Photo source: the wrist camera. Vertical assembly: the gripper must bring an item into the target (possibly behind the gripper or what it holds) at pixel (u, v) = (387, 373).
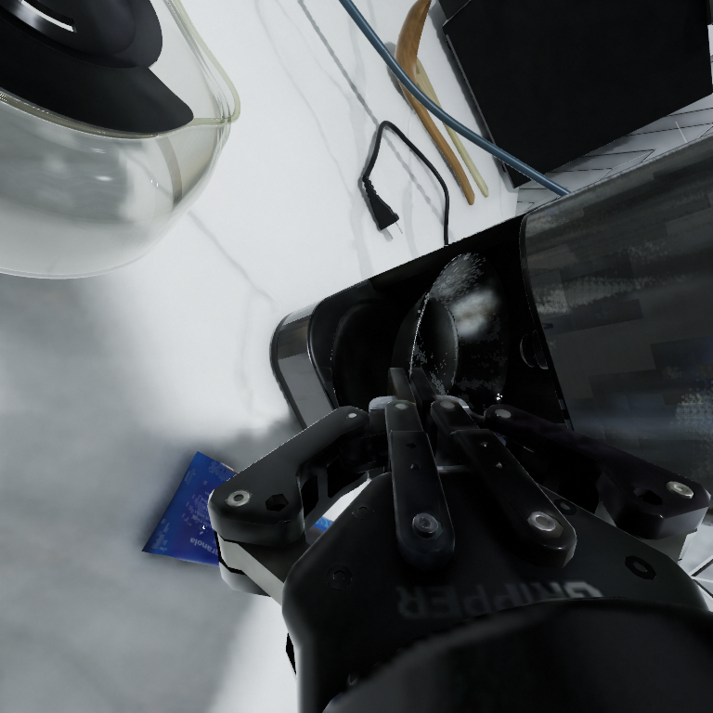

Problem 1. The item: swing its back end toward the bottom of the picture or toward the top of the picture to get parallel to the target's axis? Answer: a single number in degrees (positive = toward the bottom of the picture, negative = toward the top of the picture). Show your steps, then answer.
Leading end at (428, 362)
30 mm back along its center line: (472, 368)
If it were straight, that would be at (471, 354)
The difference has a component of 13.1 px toward the bottom of the picture
At about 1.66 px/mm, that's 13.1 / 1.66 = 7.9 mm
Its back end leans asin(7.9 / 30) = 15° that way, so its leading end points toward the top of the picture
Answer: -15
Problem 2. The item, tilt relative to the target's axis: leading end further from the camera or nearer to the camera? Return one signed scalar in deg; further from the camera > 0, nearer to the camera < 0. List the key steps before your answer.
Leading end at (428, 362)
30 mm back along its center line: (472, 368)
If it were straight, that would be at (471, 354)
The difference has a component of 0.5 px nearer to the camera
At about 0.7 px/mm, that's 0.5 / 0.7 = 0.7 mm
Its back end leans asin(0.7 / 30) = 1° that way, so its leading end points further from the camera
Answer: +1
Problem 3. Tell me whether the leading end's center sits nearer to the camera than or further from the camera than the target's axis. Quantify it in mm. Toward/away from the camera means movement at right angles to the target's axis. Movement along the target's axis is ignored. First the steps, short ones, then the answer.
Leading end at (428, 362), target at (387, 373)
Gap along the axis ≈ 43.6 mm
Pushed straight in, it lands at (377, 371)
Its miss has a component of 8.9 px nearer to the camera
Scale that way ≈ 0.81 px/mm
Offset = 8.9 / 0.81 = 11.0 mm
Answer: nearer, 11.0 mm
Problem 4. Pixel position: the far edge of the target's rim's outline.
(426, 366)
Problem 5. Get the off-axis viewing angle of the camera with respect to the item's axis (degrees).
59°
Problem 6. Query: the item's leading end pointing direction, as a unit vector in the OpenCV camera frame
[-0.73, -0.10, 0.68]
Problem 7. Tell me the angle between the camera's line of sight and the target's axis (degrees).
53°
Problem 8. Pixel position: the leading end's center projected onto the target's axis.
(437, 364)
